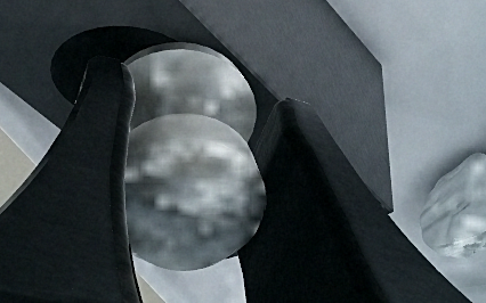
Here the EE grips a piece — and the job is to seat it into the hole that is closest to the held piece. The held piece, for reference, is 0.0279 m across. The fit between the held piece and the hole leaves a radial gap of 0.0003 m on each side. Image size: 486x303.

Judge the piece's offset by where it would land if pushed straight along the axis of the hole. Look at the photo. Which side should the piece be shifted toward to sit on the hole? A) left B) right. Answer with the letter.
A

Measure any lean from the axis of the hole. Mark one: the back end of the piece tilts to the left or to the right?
right

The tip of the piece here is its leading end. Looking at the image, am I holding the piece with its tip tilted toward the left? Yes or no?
Yes

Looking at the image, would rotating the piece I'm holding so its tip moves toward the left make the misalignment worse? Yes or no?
Yes

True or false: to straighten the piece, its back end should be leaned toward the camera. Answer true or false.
false

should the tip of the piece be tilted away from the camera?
no
